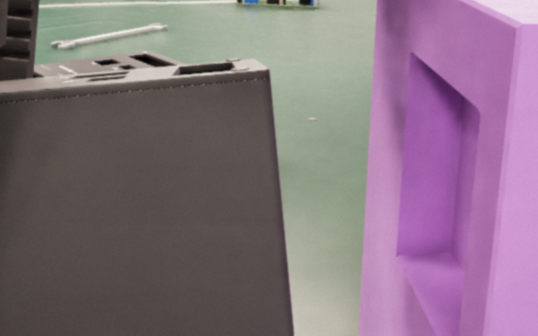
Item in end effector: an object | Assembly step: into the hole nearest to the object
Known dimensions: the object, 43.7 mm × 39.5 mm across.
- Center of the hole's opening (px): [430, 196]
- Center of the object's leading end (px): [273, 180]
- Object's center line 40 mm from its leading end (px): [41, 208]
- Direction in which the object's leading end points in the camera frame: [0.98, -0.10, 0.20]
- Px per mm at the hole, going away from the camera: 1.6
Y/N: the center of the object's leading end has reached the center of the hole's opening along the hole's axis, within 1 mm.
No
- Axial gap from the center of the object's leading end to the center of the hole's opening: 27.1 mm
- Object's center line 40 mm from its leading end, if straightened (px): [39, 187]
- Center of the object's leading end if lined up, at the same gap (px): [278, 202]
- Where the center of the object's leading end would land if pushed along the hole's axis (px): [417, 176]
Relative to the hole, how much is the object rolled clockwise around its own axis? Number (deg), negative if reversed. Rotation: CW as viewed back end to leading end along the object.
-10.9
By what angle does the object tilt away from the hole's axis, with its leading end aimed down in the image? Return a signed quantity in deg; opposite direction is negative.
-5.2
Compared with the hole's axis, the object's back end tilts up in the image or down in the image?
Down
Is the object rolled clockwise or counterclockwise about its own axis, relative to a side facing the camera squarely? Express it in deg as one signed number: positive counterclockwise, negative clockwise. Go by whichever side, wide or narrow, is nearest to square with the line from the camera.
-11.9
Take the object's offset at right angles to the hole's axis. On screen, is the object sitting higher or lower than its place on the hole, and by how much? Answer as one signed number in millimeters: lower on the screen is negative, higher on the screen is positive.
+3.7 mm
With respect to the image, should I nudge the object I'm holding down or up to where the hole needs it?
down
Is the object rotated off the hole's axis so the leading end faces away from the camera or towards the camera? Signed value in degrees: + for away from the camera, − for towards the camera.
-1.4
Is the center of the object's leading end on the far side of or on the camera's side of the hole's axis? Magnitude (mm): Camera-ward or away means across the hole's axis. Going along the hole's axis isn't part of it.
Far side, 8.4 mm
